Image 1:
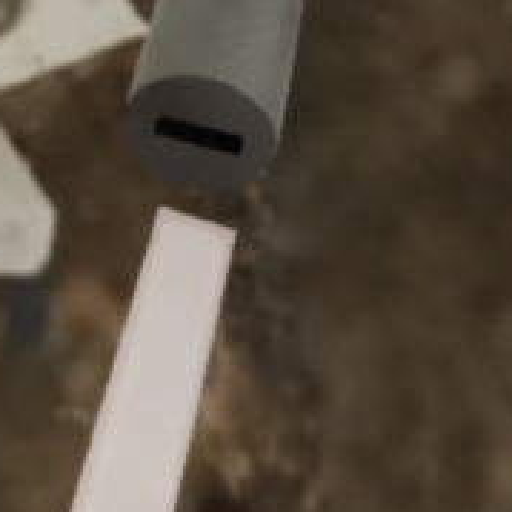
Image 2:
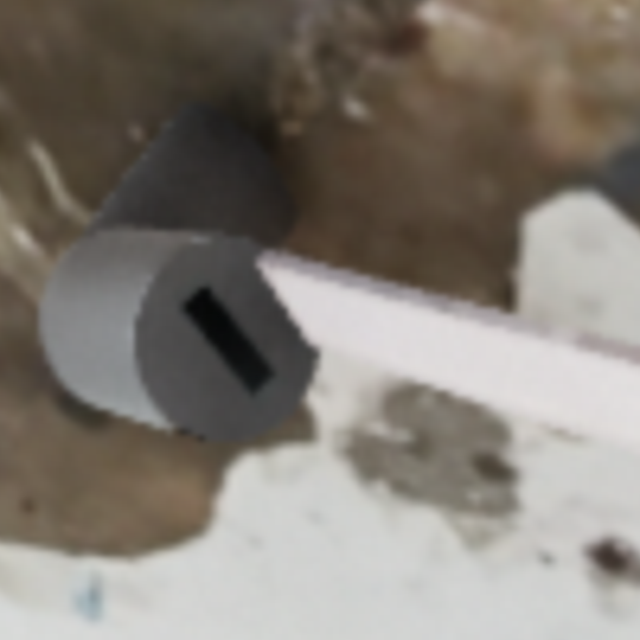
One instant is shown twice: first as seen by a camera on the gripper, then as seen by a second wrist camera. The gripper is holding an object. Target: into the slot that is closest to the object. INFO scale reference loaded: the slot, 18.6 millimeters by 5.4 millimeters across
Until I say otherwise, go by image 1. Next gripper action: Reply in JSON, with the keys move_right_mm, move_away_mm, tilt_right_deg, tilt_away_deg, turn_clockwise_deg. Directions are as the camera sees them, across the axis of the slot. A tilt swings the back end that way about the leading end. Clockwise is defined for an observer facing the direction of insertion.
{"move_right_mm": -3.7, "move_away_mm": -7.5, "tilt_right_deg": 1, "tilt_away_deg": 4, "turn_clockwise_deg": -4}
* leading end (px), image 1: (196, 223)
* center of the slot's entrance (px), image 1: (198, 135)
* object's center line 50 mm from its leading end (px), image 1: (147, 414)
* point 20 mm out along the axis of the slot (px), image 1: (181, 203)
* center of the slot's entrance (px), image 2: (228, 340)
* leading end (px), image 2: (289, 297)
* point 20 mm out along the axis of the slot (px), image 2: (277, 349)
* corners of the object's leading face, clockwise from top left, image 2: (254, 260), (268, 250), (324, 333), (311, 344)
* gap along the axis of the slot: 17 mm
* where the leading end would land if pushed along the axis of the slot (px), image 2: (247, 291)
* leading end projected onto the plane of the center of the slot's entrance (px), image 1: (209, 165)
